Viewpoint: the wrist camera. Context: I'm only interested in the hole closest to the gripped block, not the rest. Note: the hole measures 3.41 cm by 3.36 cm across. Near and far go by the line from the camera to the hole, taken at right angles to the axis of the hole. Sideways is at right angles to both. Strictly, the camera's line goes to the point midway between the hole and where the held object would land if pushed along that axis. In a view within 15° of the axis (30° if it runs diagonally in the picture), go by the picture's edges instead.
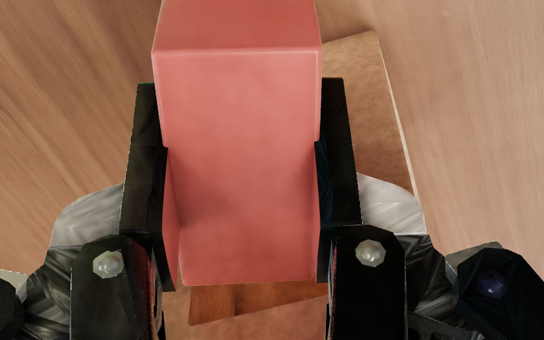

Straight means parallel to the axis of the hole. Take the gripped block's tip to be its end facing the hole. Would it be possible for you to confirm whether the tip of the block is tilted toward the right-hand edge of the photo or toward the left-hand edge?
It is tilted toward the left-hand edge.
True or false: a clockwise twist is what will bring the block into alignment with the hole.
True
